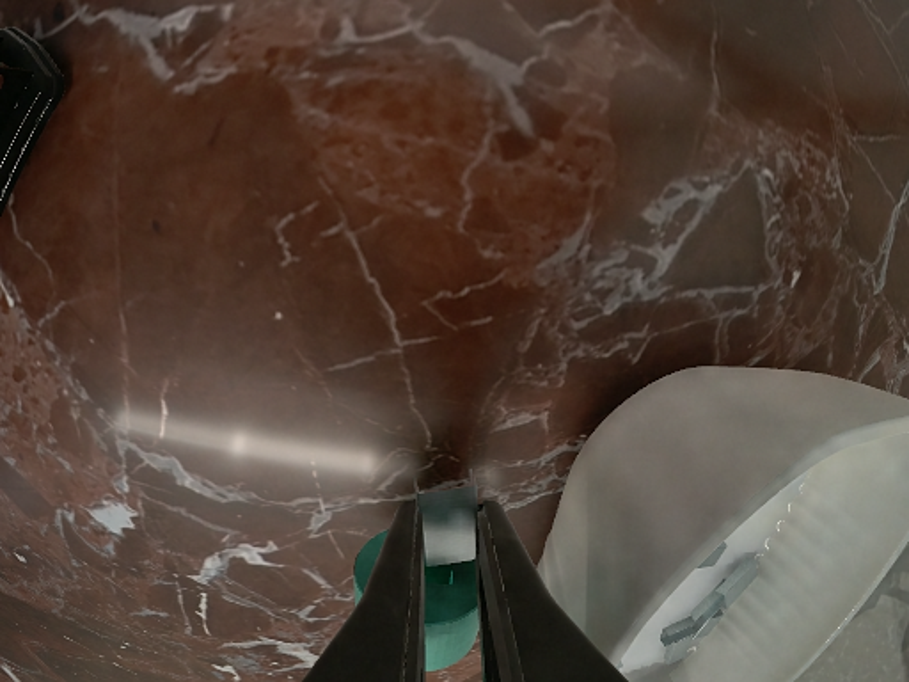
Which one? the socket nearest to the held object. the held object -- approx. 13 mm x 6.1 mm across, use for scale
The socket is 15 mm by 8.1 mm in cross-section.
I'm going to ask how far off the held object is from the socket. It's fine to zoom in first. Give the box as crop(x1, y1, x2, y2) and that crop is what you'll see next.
crop(370, 410, 570, 610)
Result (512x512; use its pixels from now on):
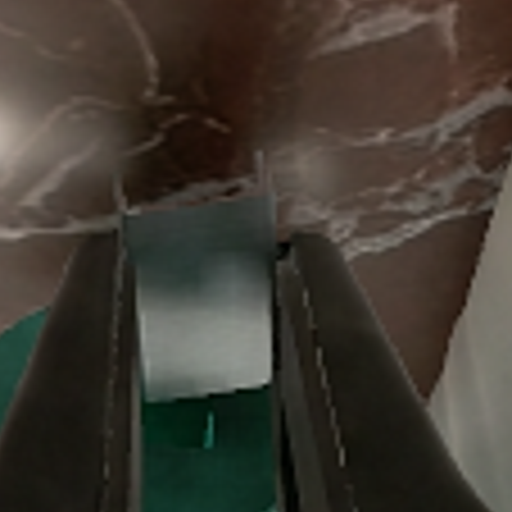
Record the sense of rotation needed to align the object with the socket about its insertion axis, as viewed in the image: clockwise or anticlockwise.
clockwise
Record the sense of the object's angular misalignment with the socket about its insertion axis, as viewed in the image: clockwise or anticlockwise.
anticlockwise
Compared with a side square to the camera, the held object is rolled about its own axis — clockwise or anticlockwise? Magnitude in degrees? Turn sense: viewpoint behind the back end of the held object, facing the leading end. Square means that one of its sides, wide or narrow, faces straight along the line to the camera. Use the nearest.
7.5 deg anticlockwise
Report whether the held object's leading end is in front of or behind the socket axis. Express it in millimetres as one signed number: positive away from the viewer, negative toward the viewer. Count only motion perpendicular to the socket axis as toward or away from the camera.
0.8
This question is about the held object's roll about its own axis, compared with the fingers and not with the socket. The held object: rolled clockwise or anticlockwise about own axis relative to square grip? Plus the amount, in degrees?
7.8 deg anticlockwise
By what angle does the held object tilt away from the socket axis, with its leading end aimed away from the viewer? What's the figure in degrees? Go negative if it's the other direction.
0.8
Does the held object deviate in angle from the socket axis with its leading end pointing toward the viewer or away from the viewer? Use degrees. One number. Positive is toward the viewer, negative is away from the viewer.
-0.8
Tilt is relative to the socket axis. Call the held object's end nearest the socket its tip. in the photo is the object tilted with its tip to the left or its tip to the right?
right
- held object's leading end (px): [205, 370]
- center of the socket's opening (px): [137, 409]
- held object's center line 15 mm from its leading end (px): [198, 254]
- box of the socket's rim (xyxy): [55, 370, 215, 449]
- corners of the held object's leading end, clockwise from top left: [133, 357], [265, 337], [279, 381], [142, 403]
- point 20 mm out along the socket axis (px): [153, 261]
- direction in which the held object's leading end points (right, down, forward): [0.04, 0.94, 0.35]
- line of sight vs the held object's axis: 43.2 deg
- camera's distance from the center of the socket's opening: 12.0 cm
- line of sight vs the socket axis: 41.3 deg
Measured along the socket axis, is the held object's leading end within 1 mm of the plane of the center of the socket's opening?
no
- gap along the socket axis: 6.2 mm
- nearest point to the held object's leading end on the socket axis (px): [141, 368]
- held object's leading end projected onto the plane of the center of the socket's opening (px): [198, 412]
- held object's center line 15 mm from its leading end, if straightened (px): [223, 254]
